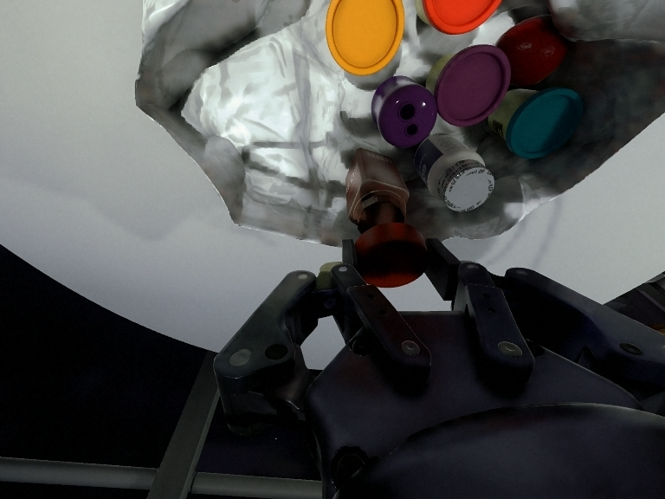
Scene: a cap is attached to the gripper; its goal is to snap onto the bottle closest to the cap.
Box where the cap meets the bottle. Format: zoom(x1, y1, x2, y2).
zoom(310, 160, 450, 300)
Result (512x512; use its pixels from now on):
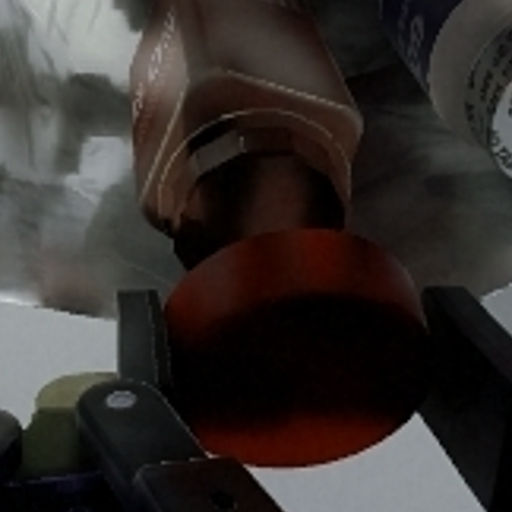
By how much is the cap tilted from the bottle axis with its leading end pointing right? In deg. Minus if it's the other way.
2
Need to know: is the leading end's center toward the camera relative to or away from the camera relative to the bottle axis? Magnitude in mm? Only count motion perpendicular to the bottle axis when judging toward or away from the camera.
8 mm toward
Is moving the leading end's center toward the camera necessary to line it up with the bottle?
No
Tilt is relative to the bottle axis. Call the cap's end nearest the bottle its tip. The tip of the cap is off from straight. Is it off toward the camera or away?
toward
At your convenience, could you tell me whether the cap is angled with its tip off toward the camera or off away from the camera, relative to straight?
Toward
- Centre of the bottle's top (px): (261, 230)
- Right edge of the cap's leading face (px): (417, 298)
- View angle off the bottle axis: 34°
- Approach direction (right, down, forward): [0.01, -0.62, 0.78]
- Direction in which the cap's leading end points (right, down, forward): [0.01, -0.69, 0.72]
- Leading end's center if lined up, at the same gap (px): (294, 359)
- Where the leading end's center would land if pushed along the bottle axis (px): (254, 201)
